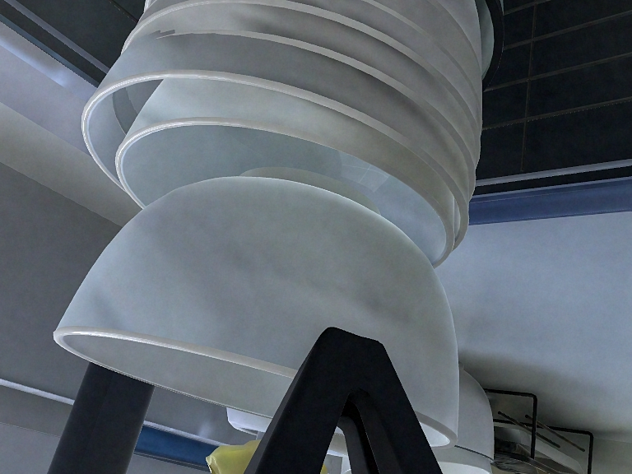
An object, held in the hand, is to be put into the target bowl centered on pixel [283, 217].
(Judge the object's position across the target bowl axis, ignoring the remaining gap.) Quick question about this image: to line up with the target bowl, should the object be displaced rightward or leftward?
It should be displaced leftward.
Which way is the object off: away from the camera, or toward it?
toward
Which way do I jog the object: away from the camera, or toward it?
away
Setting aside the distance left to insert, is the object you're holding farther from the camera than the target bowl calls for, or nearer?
Nearer
